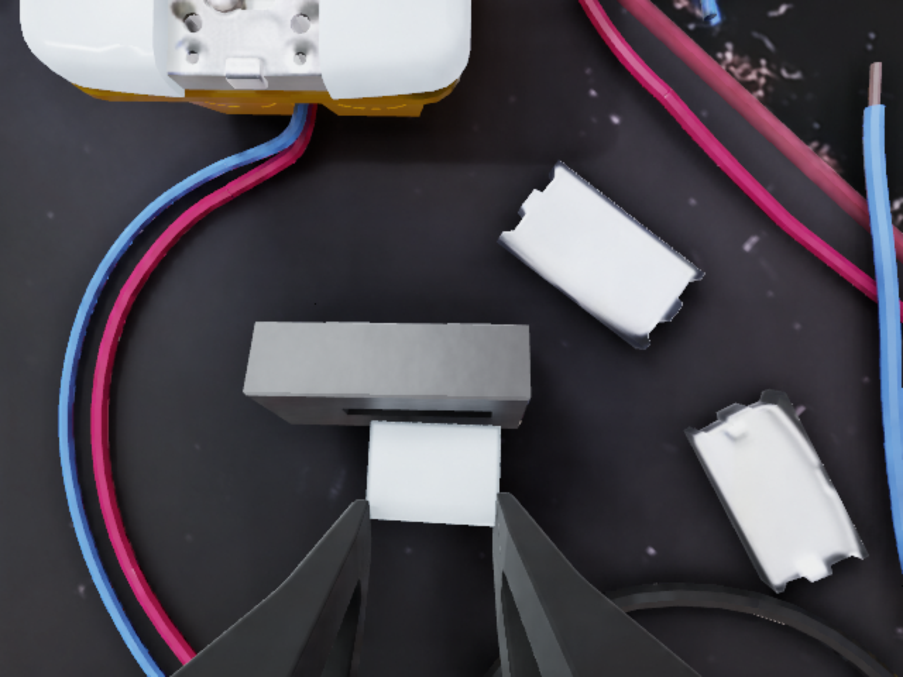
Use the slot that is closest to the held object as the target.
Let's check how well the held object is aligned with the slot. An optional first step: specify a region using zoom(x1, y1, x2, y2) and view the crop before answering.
zoom(280, 320, 580, 620)
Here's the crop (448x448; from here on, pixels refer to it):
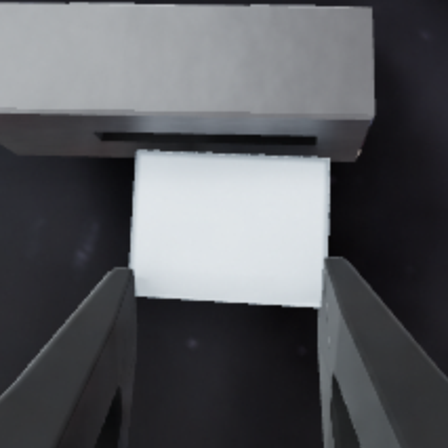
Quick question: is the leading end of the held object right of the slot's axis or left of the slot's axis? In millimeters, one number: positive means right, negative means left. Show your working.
Leading end at x=232, y=154, slot at x=206, y=138
Gap along the axis ≈ 1.6 mm
Pushed straight in, it lands at x=233, y=143
Its miss has a component of 27.2 px right
Scale that way ≈ 7.08 px/mm
Offset = 27.2 / 7.08 = 3.8 mm
=> +3.8
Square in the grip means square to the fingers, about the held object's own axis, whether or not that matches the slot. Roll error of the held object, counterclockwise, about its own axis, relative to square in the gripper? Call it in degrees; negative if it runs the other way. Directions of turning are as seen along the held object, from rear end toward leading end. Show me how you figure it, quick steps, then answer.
Across its leading end, its midline runs from x=138, y=150 to x=330, y=158
Square in the fingers, that would run from x=135, y=150 to x=329, y=157
So it's rolled about 8° counterclockwise
=> +8
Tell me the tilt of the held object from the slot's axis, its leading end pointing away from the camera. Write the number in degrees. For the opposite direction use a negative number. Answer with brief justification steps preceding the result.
If it were straight, the held object would be seen about 78° from end-on
It's seen about 91° from end-on
Its rear end leans 91 - 78 = 13° away from the camera, so its leading end points toward the camera
=> -13
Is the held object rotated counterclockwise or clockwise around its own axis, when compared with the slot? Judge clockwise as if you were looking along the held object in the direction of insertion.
Counterclockwise
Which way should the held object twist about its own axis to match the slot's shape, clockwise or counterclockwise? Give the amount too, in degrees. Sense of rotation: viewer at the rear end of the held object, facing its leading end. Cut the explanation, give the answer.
Clockwise, 4 deg
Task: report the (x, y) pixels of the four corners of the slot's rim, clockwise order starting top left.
x=91, y=131, x=318, y=135, x=316, y=145, x=101, y=141
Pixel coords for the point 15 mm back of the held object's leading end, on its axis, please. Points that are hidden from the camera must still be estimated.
x=228, y=263
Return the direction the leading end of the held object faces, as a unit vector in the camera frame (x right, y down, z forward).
[0.04, -0.99, 0.14]
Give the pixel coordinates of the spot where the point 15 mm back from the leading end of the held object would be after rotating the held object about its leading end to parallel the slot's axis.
x=228, y=264
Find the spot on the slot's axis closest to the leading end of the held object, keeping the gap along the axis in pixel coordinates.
x=205, y=149
